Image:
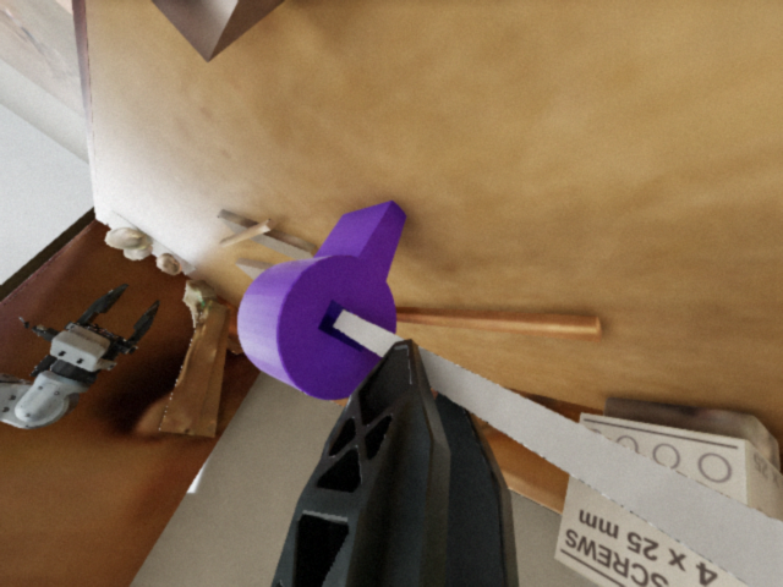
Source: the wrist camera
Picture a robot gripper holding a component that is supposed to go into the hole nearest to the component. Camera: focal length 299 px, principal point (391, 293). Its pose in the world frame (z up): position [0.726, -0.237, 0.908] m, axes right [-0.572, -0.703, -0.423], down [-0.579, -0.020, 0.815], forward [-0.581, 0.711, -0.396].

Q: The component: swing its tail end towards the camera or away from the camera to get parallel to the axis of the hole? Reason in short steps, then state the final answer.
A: If it were straight, the component would be seen about 39° from end-on
It's seen about 34° from end-on
Its tail end leans 39 - 34 = 5° towards the camera, so its leading end points away from the camera
=> Away
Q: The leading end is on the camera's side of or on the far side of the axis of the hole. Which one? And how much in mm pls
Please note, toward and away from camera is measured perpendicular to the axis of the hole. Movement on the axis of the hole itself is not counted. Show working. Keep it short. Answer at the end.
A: Leading end at (355, 328), hole at (347, 327)
Gap along the axis ≈ 5.1 mm
Pushed straight in, it lands at (347, 327)
Its miss has a component of 0.6 px away from the camera
Scale that way ≈ 1.9 px/mm
Offset = 0.6 / 1.9 = 0.3 mm
=> Far side, 0.3 mm
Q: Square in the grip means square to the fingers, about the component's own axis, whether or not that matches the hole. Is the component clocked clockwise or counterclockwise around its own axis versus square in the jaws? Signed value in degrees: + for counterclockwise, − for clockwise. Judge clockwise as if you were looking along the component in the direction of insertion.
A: +7
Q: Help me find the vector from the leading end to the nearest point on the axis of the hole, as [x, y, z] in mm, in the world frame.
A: [0.3, 0.0, 0.1]
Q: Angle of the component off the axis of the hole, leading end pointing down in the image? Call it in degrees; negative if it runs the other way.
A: -11
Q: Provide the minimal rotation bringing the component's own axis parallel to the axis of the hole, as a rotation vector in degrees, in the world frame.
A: [12, 0, -1]
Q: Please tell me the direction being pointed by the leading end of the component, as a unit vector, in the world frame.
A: [-0.02, 0.98, -0.21]
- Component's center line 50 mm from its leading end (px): (442, 377)
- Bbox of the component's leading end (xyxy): [332, 309, 376, 346]
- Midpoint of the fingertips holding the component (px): (429, 361)
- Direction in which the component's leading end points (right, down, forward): [-0.58, -0.18, 0.79]
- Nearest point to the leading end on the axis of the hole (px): (354, 328)
